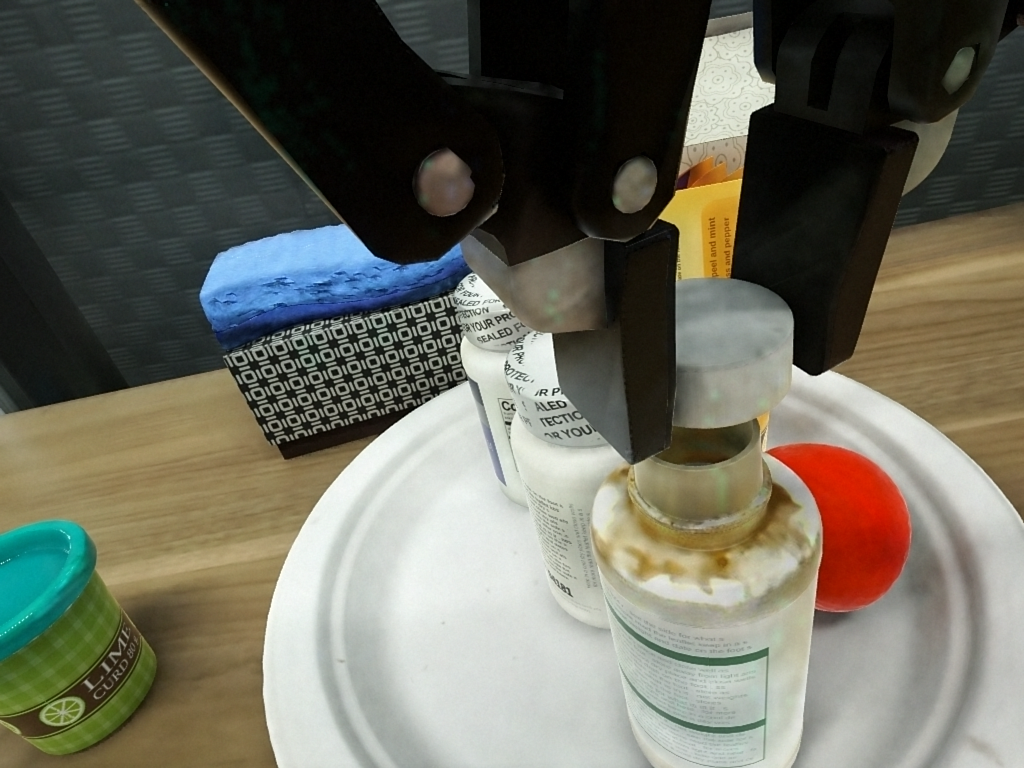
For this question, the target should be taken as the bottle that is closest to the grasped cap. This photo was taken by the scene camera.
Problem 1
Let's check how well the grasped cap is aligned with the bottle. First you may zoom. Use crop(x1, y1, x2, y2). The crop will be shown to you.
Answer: crop(590, 240, 860, 510)
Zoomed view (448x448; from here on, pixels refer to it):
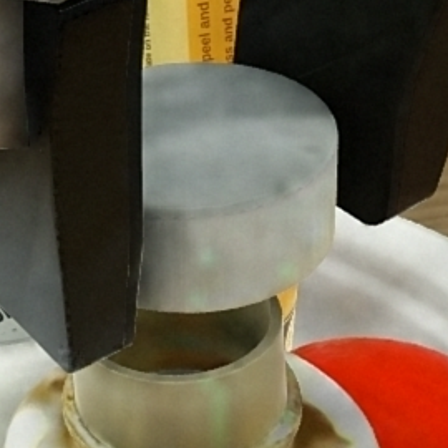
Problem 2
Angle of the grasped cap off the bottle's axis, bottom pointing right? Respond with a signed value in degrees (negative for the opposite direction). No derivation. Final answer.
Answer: -1
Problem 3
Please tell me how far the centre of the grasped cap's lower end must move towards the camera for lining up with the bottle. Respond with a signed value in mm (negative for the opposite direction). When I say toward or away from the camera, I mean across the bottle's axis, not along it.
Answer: 1
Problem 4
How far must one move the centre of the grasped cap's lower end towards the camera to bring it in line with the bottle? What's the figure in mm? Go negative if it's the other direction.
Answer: 1
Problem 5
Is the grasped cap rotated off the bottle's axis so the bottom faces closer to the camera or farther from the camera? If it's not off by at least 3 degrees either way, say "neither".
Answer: neither
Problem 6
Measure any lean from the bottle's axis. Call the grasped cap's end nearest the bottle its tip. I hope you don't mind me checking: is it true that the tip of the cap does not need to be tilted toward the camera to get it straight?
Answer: No
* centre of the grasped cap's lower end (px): (184, 225)
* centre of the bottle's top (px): (172, 311)
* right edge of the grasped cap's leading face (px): (333, 220)
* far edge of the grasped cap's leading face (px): (179, 151)
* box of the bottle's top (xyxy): [68, 251, 283, 380]
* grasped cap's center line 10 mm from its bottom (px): (182, 139)
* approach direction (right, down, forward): [0.20, 0.82, 0.54]
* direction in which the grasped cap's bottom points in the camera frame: [0.19, 0.80, 0.57]
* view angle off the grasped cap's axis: 53 degrees
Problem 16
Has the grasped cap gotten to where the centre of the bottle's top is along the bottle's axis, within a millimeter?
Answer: no
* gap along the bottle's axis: 10 mm
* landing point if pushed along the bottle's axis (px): (187, 306)
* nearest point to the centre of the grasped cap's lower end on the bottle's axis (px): (168, 230)
